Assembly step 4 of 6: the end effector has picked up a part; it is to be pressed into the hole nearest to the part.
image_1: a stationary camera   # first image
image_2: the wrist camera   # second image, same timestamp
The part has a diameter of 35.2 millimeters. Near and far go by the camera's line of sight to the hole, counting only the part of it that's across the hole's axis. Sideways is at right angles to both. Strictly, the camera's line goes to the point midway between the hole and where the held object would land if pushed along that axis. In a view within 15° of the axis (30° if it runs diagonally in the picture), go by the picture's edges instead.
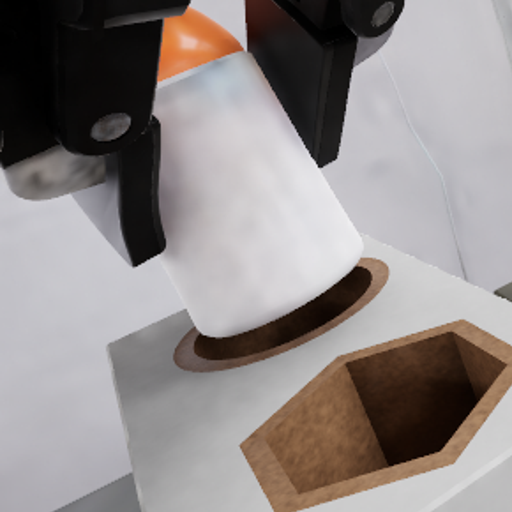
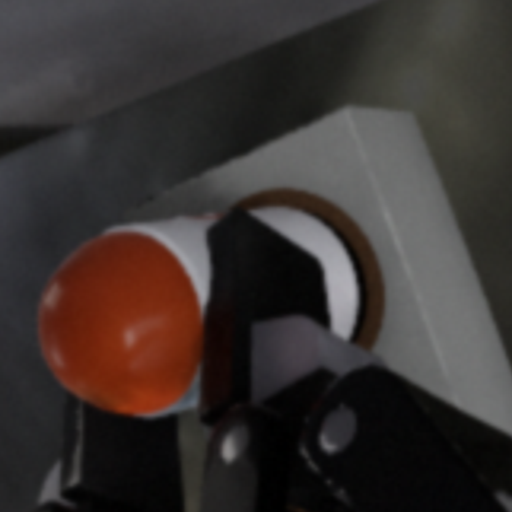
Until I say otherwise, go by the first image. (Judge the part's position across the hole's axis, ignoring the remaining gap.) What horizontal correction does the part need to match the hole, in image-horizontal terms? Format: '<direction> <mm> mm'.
left 2 mm
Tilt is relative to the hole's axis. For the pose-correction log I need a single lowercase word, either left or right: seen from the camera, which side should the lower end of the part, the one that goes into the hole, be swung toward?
left
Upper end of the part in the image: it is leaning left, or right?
left
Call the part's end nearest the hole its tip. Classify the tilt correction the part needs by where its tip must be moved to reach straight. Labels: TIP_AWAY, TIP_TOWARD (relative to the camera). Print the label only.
TIP_AWAY
